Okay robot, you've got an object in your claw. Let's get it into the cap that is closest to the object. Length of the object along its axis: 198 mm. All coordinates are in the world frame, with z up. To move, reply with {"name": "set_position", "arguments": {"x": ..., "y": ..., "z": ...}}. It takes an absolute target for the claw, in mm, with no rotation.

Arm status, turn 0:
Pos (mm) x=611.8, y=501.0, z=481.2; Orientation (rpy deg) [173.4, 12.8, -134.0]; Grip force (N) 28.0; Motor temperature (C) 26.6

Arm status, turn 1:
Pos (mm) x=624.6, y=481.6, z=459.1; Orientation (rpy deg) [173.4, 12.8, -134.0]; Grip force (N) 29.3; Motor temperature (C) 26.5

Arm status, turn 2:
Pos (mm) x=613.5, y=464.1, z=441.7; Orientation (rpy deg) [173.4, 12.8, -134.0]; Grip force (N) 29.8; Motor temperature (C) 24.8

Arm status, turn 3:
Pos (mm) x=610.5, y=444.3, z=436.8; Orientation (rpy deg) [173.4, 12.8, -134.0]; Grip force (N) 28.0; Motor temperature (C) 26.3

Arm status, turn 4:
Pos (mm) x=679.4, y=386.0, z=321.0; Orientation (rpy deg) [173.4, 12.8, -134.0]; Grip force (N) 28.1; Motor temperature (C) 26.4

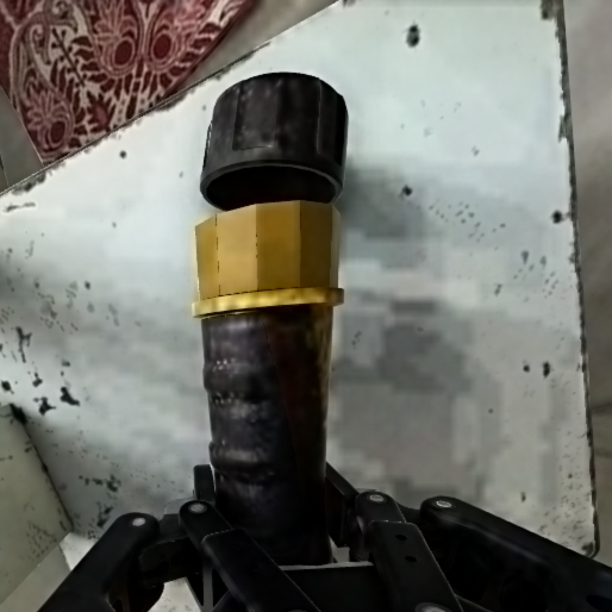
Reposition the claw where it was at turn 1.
{"name": "set_position", "arguments": {"x": 624.6, "y": 481.6, "z": 459.1}}
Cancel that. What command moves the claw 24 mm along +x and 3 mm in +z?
{"name": "set_position", "arguments": {"x": 703.4, "y": 386.0, "z": 324.0}}
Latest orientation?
[173.4, 12.8, -134.0]
